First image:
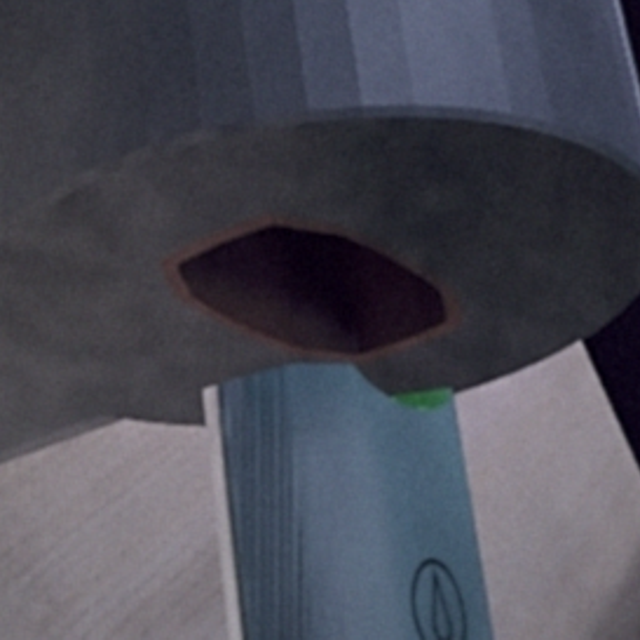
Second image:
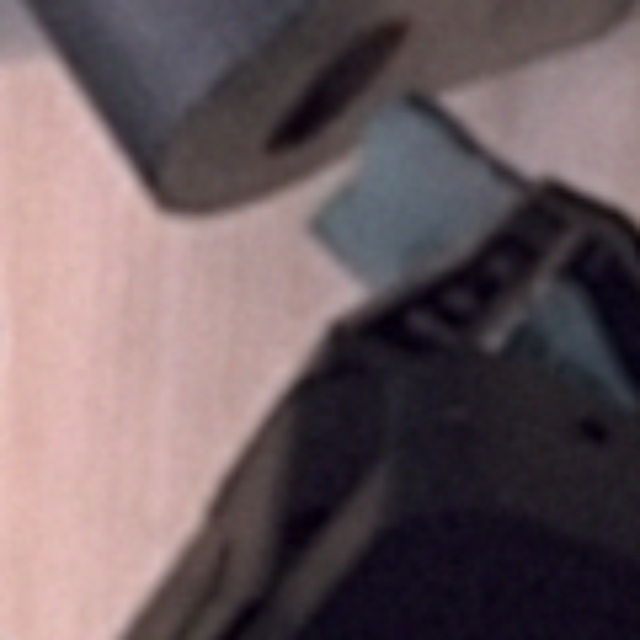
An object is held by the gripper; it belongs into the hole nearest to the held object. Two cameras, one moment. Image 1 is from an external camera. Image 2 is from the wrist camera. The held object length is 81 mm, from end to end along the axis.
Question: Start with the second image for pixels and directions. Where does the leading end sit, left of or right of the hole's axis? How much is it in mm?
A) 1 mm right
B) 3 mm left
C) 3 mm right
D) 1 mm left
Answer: B
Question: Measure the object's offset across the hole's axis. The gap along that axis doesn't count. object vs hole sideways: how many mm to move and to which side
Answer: 3 mm, right
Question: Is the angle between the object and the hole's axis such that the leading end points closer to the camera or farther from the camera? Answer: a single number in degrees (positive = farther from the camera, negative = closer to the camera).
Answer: 1
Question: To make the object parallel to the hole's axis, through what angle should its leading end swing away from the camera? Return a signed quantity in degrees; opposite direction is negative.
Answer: -1
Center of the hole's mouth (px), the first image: [318, 294]
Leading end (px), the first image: [334, 394]
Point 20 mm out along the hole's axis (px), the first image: [352, 541]
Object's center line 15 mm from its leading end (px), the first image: [363, 598]
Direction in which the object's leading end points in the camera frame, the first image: [-0.13, -0.92, 0.36]
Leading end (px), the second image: [362, 160]
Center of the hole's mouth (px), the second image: [337, 88]
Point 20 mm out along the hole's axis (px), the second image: [430, 208]
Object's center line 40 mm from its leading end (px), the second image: [602, 370]
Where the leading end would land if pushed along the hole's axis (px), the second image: [318, 102]
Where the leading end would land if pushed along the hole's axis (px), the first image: [318, 278]
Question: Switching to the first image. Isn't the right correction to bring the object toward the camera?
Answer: No
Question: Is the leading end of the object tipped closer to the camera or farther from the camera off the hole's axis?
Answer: Closer
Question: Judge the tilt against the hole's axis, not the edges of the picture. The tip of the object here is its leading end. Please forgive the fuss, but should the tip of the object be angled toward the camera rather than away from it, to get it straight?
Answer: No
